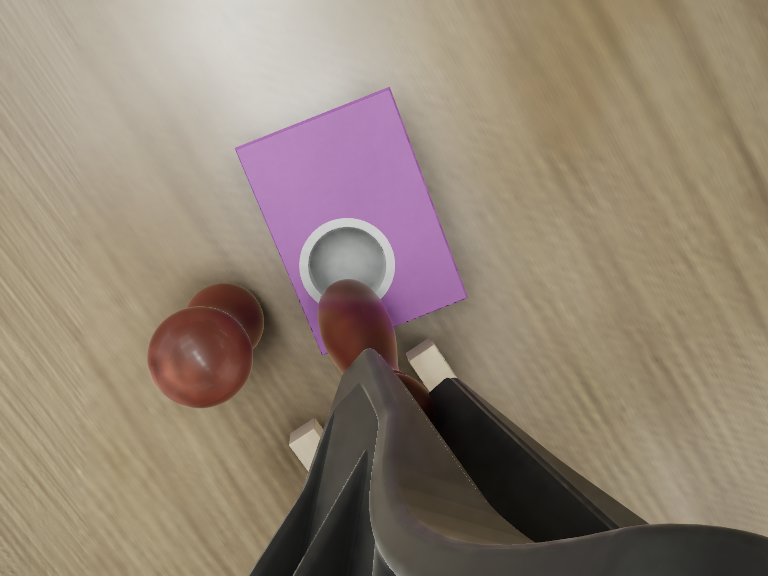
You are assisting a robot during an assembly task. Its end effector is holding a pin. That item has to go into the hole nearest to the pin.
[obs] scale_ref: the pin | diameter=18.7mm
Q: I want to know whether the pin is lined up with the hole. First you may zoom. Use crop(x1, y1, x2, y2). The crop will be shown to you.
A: crop(210, 180, 460, 430)
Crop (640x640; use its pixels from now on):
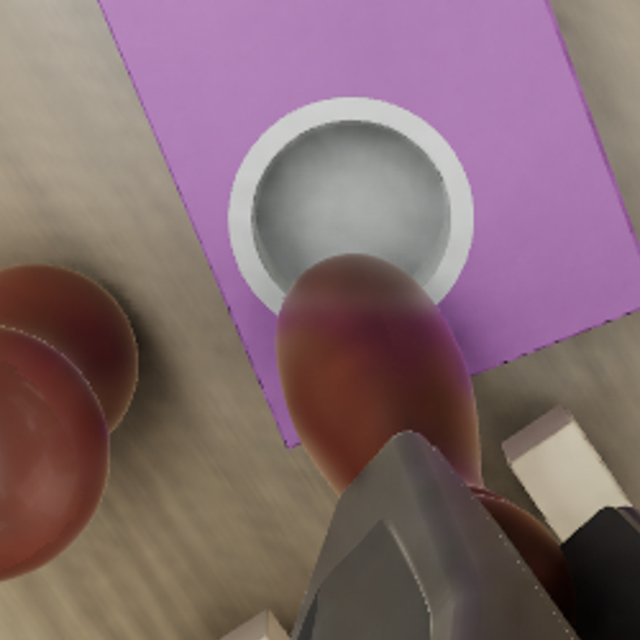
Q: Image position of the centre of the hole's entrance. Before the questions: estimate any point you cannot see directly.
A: (351, 219)
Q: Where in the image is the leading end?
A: (350, 320)
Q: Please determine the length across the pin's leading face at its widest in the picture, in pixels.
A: 150 px
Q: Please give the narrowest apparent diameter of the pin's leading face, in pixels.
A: 137 px
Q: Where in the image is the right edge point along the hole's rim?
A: (451, 218)
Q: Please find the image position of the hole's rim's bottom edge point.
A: (352, 318)
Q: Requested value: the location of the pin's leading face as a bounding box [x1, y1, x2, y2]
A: [276, 249, 424, 389]
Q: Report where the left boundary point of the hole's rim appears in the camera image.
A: (251, 221)
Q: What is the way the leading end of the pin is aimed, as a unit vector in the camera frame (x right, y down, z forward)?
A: [-0.19, -0.33, 0.92]
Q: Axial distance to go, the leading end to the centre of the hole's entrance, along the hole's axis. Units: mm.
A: Unclear from nearly end-on: about 0 to 14 mm. A look from the side would settle it.
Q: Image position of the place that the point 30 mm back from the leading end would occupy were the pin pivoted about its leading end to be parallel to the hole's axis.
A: (357, 384)
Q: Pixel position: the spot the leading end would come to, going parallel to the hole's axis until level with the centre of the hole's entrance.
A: (349, 312)
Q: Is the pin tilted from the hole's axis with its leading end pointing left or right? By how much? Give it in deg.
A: Left, 7°
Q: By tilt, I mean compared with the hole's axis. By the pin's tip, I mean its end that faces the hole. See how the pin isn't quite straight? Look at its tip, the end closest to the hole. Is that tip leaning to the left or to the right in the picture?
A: Left
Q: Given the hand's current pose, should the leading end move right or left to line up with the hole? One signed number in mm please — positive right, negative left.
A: 0
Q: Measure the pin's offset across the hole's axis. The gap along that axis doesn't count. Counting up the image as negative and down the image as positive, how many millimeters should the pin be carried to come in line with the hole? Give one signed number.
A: -11 mm
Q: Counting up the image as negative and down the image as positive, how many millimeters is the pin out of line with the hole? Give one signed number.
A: +11 mm
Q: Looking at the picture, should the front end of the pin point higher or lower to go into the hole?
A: lower
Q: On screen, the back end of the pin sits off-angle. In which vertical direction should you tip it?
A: Up
